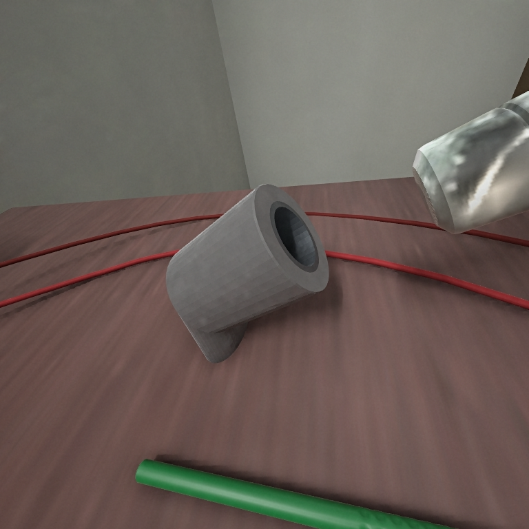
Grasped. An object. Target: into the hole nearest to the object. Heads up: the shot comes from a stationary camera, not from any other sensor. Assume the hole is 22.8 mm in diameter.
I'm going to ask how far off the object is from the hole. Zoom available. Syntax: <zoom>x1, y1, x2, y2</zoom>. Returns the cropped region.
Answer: <zoom>180, 80, 510, 410</zoom>
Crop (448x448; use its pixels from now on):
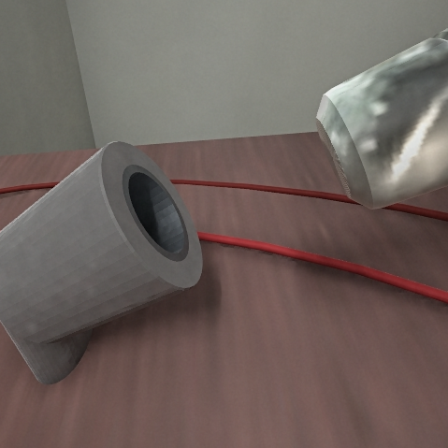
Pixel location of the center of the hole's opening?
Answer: (158, 211)
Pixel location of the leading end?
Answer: (332, 158)
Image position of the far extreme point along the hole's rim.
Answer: (173, 205)
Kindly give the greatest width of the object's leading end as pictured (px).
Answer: 111
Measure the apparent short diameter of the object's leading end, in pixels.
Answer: 13
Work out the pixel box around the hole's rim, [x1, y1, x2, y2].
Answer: [128, 172, 184, 253]
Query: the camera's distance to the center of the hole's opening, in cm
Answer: 8.4 cm
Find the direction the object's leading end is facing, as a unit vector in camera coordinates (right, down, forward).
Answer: [-0.79, 0.33, 0.51]
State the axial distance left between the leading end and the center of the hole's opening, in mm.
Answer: 36.3
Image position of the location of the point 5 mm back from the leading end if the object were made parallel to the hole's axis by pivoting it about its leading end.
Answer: (365, 141)
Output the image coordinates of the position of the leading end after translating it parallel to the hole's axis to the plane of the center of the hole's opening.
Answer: (163, 245)
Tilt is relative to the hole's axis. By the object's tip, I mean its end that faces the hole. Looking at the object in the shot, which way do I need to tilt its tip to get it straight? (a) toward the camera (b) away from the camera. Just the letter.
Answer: b
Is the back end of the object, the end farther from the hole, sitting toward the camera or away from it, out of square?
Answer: Away from it
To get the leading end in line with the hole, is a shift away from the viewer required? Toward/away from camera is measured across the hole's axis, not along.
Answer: Yes
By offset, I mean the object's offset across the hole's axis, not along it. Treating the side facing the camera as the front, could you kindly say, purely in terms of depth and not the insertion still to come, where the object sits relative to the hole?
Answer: In front of it
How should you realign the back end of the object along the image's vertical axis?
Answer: Tilt it up
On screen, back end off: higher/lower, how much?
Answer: Lower, 5°
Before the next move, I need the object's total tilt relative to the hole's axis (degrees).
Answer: 6
